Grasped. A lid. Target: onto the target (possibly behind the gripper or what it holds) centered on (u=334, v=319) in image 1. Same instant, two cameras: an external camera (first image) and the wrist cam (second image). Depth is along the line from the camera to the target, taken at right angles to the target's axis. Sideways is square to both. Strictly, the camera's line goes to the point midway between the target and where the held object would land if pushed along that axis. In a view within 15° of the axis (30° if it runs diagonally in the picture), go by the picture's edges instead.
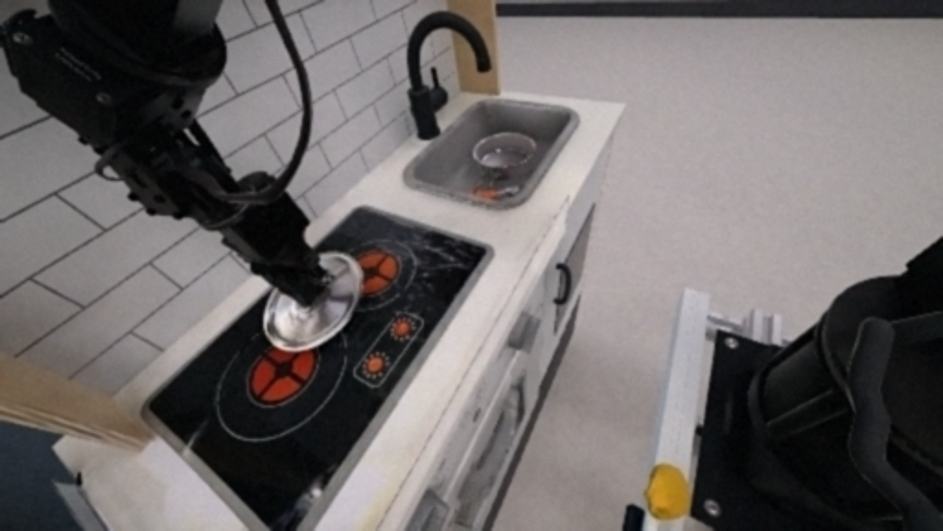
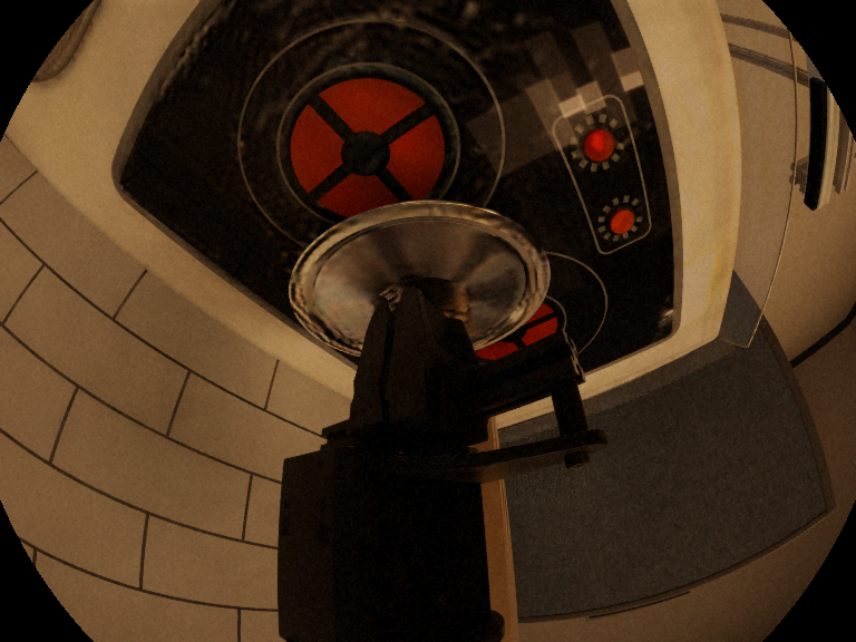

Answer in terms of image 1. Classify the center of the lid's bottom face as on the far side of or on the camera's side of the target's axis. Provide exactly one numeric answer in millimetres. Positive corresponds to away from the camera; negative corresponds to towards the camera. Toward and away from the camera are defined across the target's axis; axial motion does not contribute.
21
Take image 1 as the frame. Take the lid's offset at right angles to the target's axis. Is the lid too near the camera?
No
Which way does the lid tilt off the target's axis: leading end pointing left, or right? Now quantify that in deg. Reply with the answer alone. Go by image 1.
10.0° right
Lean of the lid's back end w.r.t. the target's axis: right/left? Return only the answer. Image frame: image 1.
left
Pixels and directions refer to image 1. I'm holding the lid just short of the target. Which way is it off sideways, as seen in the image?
Left.
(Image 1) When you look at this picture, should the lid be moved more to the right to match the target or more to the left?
right
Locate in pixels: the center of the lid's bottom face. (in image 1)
(315, 298)
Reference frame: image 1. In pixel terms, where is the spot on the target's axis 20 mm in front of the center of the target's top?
(324, 307)
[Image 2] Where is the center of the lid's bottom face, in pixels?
(421, 300)
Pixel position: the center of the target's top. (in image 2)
(467, 260)
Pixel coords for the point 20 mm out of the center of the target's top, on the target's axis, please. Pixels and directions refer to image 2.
(474, 294)
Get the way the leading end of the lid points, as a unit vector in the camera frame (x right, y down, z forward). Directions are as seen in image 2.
[-0.09, -0.85, 0.52]
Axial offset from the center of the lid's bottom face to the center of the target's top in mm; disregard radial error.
15 mm
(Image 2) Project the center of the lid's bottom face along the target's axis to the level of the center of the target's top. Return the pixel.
(421, 275)
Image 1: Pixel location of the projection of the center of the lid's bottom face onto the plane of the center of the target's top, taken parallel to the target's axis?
(322, 307)
